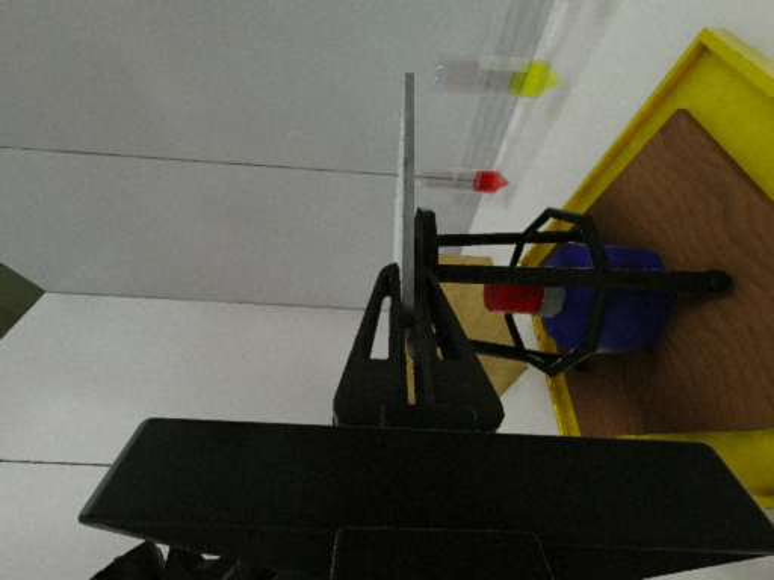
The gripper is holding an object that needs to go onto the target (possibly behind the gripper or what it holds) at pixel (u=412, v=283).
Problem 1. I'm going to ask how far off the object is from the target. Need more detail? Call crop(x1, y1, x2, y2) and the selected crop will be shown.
crop(90, 10, 560, 480)
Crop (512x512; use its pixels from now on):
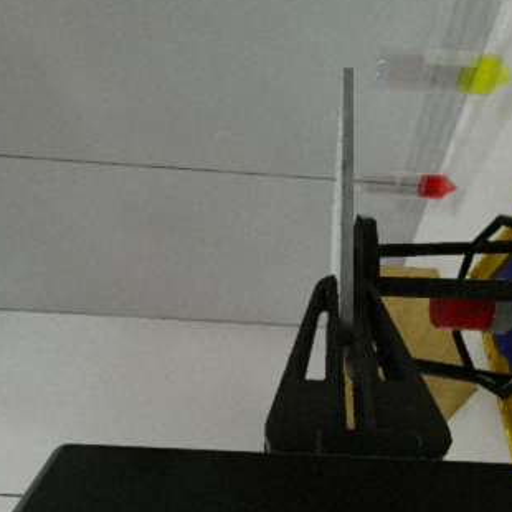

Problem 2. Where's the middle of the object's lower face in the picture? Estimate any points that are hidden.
(341, 257)

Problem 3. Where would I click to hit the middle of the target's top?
(351, 297)

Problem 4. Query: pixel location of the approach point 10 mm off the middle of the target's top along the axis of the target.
(334, 296)

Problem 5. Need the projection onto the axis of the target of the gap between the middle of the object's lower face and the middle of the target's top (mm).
7 mm

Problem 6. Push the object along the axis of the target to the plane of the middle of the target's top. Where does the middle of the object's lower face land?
(353, 258)

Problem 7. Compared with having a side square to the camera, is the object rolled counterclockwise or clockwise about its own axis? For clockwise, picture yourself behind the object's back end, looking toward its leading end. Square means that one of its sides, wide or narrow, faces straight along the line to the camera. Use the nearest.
Counterclockwise

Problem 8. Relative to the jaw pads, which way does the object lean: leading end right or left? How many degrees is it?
Unclear from this view: somewhere between 55.0° right and 104.0° right. A closer look or another angle would help.

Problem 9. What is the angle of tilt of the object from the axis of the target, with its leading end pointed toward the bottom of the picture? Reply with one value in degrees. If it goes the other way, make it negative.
-1.4

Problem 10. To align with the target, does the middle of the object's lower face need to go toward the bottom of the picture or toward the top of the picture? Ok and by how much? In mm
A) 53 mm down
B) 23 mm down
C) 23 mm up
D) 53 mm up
B

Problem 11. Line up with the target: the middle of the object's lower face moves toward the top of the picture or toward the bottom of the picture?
Down

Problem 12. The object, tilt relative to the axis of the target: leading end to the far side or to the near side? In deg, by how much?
Near side, 0.2°
